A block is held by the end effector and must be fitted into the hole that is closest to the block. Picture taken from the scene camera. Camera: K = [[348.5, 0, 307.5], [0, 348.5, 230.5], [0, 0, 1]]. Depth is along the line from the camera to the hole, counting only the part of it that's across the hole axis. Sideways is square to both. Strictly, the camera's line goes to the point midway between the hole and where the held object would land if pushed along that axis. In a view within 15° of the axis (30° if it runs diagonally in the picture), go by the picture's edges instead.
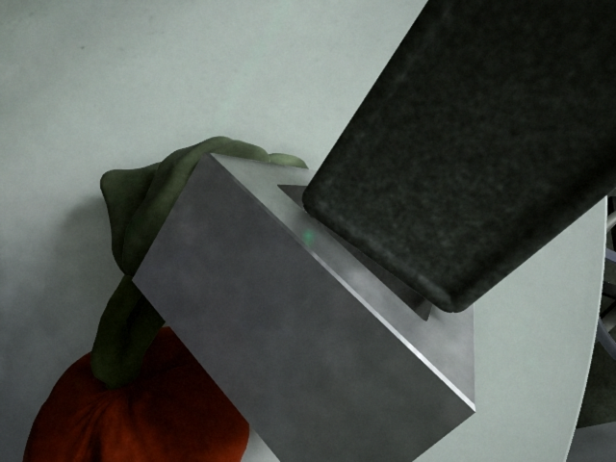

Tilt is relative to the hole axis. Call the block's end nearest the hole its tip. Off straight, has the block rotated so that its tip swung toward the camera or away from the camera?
Away from the camera
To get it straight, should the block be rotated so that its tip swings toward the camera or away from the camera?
Toward the camera
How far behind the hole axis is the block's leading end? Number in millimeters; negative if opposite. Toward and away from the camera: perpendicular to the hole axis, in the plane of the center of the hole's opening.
-0.7
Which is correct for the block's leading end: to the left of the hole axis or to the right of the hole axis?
Right
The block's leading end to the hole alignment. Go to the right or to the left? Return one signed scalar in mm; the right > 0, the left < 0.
-3.3
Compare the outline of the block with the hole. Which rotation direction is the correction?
Clockwise
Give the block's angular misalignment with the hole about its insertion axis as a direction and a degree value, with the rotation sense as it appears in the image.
anticlockwise 15 deg
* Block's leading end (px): x=380, y=237
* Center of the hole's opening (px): x=363, y=239
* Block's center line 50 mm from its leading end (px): x=521, y=73
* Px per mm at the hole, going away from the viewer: 0.9
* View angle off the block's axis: 66°
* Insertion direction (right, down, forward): [-0.57, 0.75, 0.34]
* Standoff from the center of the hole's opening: 3.9 mm
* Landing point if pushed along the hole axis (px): x=371, y=247
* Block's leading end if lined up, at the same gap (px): x=371, y=229
